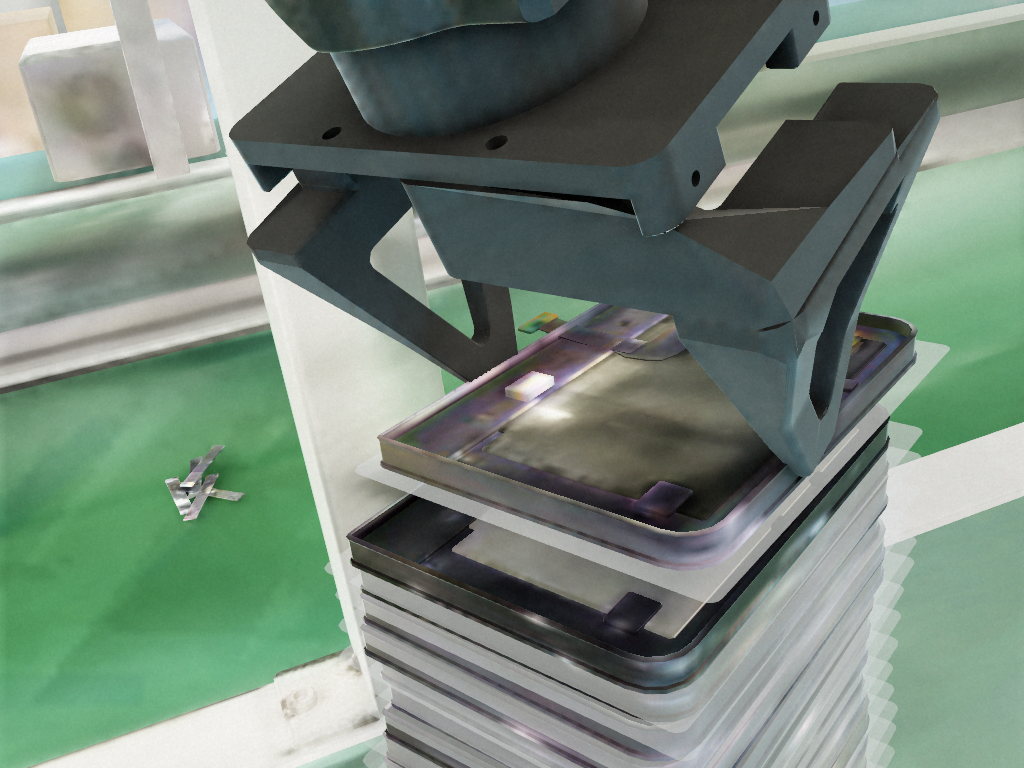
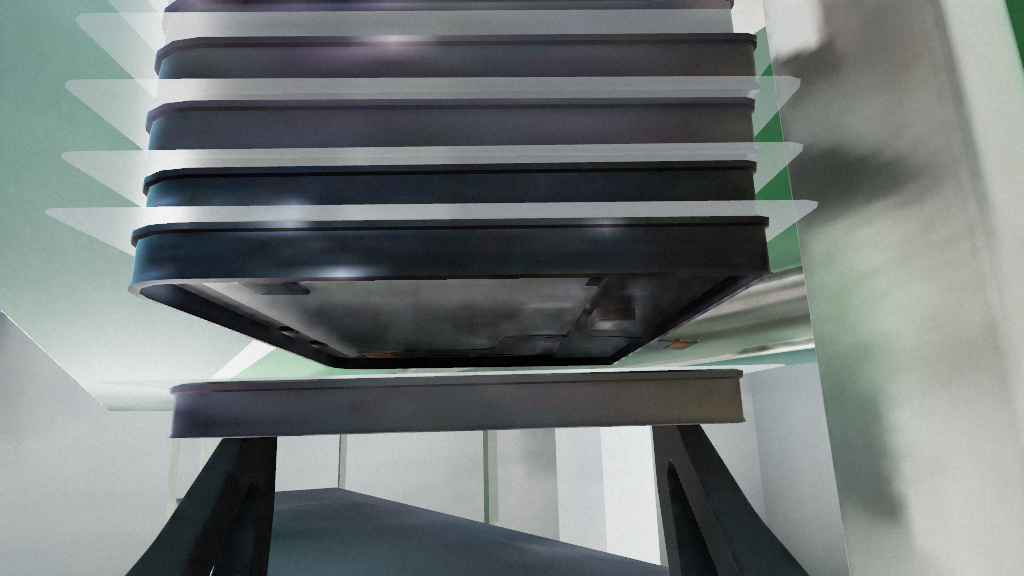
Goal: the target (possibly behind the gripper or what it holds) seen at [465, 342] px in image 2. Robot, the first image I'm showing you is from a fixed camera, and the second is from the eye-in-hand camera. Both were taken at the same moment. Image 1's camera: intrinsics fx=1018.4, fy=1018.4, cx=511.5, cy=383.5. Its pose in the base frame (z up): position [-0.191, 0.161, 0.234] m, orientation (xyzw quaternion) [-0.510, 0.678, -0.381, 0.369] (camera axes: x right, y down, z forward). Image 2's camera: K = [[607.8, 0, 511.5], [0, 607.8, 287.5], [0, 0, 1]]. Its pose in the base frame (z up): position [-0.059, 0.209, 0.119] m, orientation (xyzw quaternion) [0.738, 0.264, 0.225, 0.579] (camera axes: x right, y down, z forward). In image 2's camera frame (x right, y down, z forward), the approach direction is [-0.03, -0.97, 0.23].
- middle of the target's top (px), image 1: (636, 467)
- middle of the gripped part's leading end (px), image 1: (666, 405)
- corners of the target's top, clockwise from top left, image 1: (340, 537), (617, 345), (904, 404), (670, 676)
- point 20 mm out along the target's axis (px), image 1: (632, 397)
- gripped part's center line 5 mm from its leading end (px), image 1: (665, 388)
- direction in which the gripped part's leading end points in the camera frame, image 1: [0.11, 0.90, 0.43]
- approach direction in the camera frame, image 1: [0.11, 0.89, 0.44]
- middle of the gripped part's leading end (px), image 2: (467, 393)
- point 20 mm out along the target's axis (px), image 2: (465, 432)
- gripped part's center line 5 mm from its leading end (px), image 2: (467, 414)
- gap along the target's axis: 1.07 cm
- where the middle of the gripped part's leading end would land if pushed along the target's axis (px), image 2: (466, 350)
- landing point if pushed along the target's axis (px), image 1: (668, 441)
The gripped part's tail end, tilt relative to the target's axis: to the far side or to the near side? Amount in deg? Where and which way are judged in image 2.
far side, 0.6°
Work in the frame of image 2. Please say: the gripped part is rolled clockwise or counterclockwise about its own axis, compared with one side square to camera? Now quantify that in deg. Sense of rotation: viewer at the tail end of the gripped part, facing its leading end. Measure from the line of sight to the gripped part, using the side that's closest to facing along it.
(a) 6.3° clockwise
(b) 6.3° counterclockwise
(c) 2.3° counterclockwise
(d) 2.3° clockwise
c
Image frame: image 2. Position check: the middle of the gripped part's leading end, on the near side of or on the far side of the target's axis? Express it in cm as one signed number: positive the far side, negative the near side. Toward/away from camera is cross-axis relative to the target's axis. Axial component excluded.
+1.47
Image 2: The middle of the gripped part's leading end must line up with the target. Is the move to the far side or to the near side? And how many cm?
near side, 1.47 cm
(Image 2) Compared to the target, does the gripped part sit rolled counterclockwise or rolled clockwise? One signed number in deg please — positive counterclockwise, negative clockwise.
-0.6
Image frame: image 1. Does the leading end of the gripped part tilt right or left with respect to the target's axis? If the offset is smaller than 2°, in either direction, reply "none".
none
